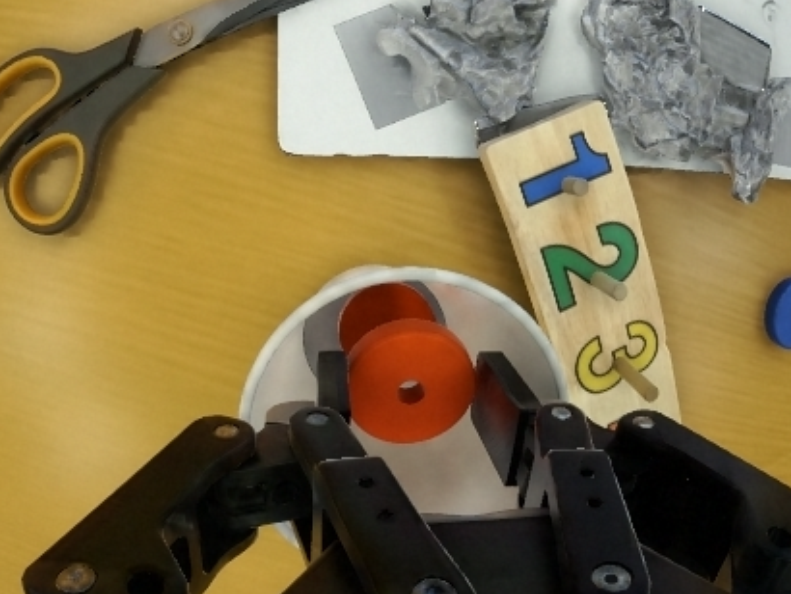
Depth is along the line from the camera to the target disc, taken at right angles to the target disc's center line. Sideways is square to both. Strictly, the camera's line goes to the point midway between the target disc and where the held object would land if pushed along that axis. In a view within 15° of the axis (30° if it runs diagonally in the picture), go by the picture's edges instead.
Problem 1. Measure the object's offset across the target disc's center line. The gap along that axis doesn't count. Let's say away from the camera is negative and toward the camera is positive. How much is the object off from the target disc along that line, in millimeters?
+2.1 mm
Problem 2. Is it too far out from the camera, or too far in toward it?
Too far in toward the camera, 2.1 mm.
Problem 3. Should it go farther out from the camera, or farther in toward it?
Farther out from the camera, 2.1 mm.
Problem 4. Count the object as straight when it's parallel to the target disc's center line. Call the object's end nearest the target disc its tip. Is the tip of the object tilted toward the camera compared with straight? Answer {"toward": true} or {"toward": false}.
{"toward": true}
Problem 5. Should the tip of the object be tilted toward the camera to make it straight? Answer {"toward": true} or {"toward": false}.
{"toward": false}
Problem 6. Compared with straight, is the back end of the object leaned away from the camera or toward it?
Away from the camera
